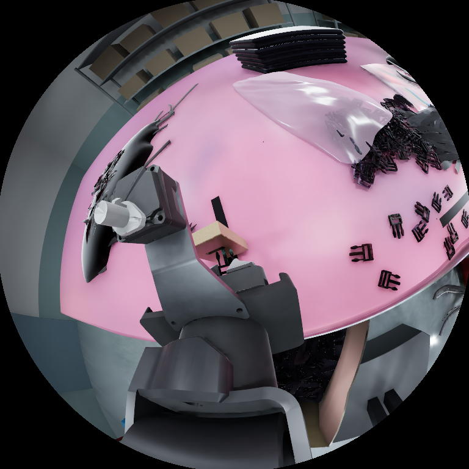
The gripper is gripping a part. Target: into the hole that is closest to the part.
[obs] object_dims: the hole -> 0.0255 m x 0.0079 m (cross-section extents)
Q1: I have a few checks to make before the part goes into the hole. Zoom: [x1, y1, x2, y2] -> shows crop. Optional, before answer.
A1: [170, 190, 270, 290]
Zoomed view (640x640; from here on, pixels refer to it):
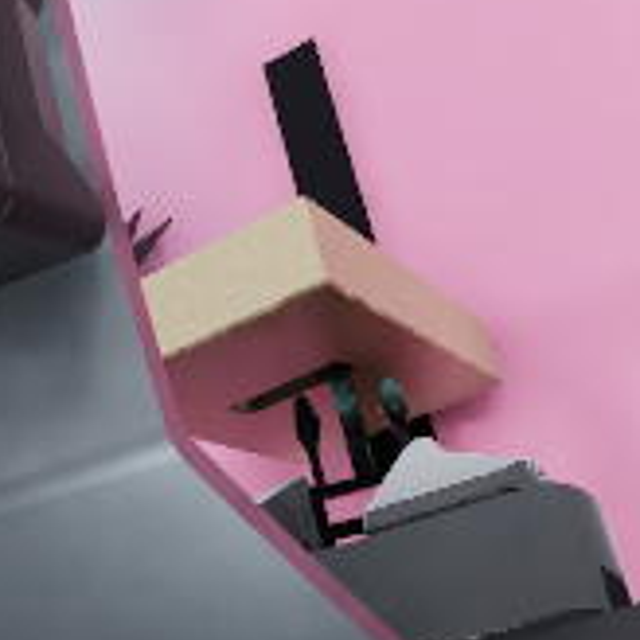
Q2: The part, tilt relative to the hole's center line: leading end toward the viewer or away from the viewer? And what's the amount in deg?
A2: 0 degrees
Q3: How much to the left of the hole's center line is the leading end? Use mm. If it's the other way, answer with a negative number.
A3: -9.5
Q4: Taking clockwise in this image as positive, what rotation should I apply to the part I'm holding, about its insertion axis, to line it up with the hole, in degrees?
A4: -24°
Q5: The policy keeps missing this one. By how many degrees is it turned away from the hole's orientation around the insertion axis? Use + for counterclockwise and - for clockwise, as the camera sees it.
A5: -24°
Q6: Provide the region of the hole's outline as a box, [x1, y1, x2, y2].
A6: [226, 359, 357, 415]
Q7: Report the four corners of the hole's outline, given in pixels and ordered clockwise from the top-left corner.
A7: [226, 409], [338, 359], [357, 368], [247, 415]
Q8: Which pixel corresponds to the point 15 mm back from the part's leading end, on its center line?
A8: [359, 449]
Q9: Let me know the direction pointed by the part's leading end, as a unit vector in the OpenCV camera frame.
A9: [-0.26, -0.88, 0.39]
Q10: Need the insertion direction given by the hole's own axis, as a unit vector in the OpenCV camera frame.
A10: [-0.28, -0.88, 0.39]
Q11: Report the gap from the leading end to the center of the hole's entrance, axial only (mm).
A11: 0.7
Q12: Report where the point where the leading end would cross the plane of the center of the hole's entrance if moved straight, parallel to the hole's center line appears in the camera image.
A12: [338, 371]
